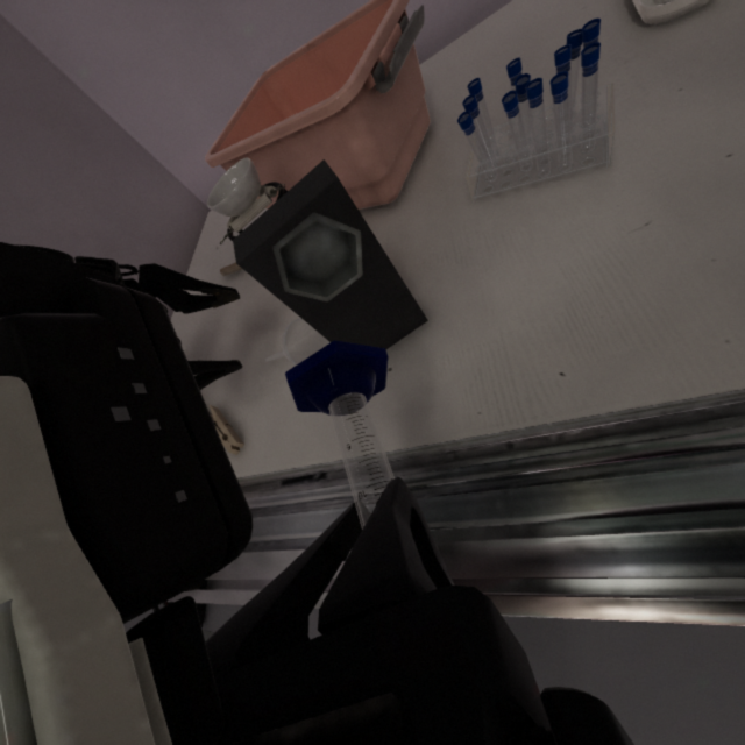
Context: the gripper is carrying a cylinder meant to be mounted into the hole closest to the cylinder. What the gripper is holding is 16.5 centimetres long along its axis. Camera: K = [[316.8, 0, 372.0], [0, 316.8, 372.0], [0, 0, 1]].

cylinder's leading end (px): (339, 377)
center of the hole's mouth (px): (321, 262)
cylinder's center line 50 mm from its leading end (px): (366, 464)
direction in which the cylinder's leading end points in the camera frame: [-0.31, -0.77, 0.56]
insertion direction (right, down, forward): [-0.34, -0.72, 0.60]
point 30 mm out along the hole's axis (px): (332, 284)
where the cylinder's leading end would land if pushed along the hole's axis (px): (298, 269)
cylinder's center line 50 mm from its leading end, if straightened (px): (370, 460)
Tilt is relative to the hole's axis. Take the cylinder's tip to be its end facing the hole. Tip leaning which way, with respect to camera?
Toward the camera.
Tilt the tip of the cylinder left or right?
Left
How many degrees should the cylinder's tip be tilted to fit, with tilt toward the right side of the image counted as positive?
-3°
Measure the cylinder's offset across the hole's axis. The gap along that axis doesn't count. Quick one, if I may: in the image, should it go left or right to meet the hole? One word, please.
right
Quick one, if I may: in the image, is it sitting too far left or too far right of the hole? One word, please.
left
